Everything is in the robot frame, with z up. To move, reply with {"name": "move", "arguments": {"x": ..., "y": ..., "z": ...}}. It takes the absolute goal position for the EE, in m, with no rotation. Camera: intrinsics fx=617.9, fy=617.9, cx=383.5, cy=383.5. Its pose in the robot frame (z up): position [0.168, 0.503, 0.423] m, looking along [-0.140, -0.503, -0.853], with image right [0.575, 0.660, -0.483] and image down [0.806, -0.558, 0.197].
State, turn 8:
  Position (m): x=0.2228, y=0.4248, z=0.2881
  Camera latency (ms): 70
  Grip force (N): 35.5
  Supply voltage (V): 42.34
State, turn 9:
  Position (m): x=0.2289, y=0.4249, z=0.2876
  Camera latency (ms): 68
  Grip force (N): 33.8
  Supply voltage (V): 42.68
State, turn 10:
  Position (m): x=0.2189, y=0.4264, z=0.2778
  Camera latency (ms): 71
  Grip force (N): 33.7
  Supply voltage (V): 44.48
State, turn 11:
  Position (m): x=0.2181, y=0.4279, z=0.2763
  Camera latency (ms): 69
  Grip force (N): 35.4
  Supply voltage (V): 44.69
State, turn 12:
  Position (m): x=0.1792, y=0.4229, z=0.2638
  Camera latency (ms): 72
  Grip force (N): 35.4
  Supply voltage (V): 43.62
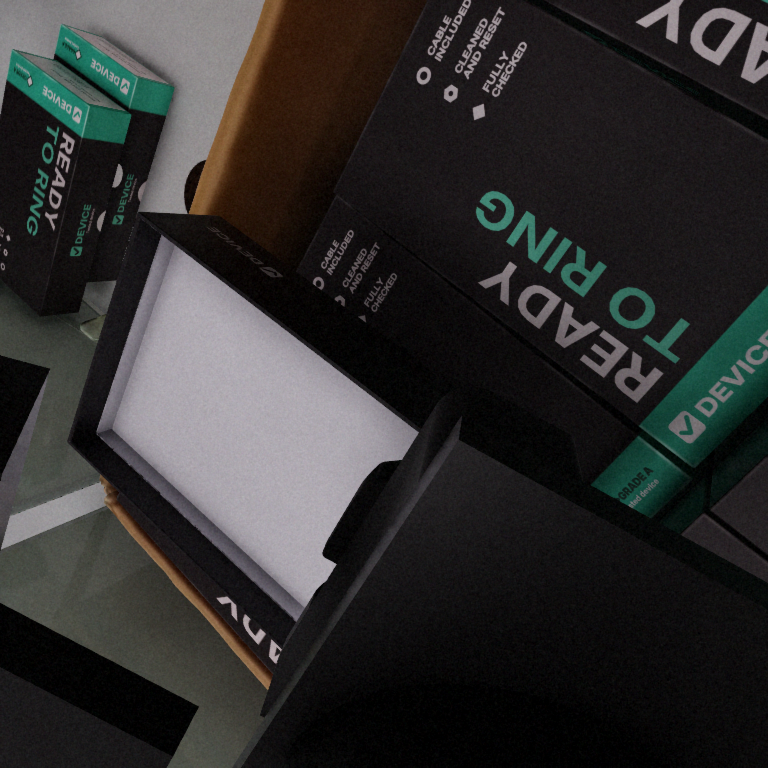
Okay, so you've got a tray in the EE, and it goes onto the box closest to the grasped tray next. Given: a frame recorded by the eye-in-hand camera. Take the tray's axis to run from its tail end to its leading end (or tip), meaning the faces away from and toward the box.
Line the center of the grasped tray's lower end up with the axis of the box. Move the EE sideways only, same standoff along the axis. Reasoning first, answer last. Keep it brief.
Now at x=0.1792, y=0.4229, z=0.2638
Move by x=-0.0051, y=0.0020, z=0.0000
x: 0.1792 - 0.0051 = 0.1741
y: 0.4229 + 0.0020 = 0.4249
z: 0.2638 + 0.0000 = 0.2638
So: {"name": "move", "arguments": {"x": 0.1741, "y": 0.4249, "z": 0.2638}}

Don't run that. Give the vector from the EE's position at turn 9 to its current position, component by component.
x=-0.0497, y=-0.0020, z=-0.0238
